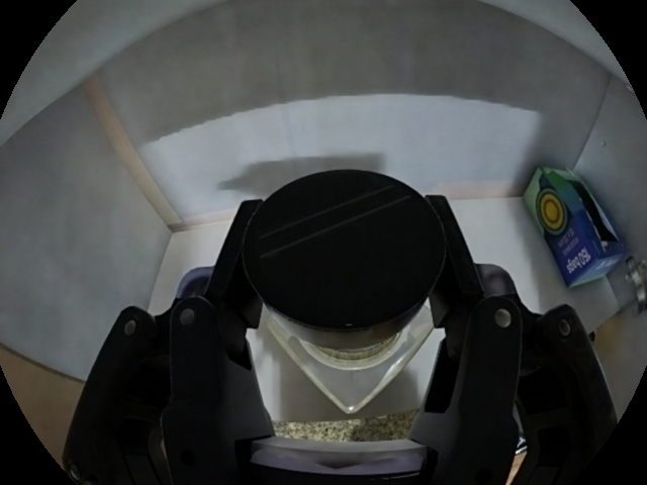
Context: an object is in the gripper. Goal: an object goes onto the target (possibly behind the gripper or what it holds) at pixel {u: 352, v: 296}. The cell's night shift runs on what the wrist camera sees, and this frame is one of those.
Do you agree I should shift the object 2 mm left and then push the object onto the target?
No. That move goes the wrong way. Tilt the object's rear end 3° toward the camera, pivoting on its lower end. Shift the object 2 mm right. Then slide it straight on.
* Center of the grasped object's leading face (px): (344, 266)
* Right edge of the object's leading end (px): (427, 263)
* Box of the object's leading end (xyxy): [262, 209, 429, 350]
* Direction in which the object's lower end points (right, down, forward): [0.10, 0.64, 0.76]
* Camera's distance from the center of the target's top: 9.7 cm
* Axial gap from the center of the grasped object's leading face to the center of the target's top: 24 mm
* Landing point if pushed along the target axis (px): (346, 296)
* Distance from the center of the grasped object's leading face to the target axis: 2 mm
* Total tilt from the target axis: 3°
